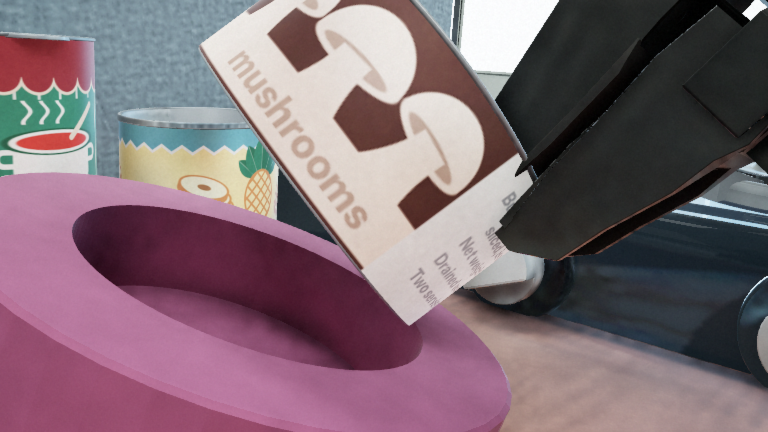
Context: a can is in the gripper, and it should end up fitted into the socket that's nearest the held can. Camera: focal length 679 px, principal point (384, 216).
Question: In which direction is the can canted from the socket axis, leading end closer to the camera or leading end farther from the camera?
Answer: closer

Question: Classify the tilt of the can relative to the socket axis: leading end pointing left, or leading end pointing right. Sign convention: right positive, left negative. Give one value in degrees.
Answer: -31

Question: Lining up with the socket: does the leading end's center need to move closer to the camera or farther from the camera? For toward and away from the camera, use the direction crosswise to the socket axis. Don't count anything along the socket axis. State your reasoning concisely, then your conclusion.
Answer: Leading end at (305, 190), socket at (259, 276)
Gap along the axis ≈ 18.1 mm
Pushed straight in, it lands at (272, 273)
Its miss has a component of 7.1 px farther from the camera
Scale that way ≈ 1.54 px/mm
Offset = 7.1 / 1.54 = 4.6 mm
Answer: closer

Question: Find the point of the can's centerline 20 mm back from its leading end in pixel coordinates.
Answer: (386, 128)

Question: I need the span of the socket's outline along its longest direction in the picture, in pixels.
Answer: 369

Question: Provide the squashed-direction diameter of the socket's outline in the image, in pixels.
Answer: 115

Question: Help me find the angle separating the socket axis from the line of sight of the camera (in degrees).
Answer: 72

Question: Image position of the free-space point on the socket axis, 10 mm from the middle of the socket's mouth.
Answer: (277, 228)

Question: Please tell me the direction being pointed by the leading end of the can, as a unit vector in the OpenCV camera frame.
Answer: [-0.79, 0.61, -0.03]
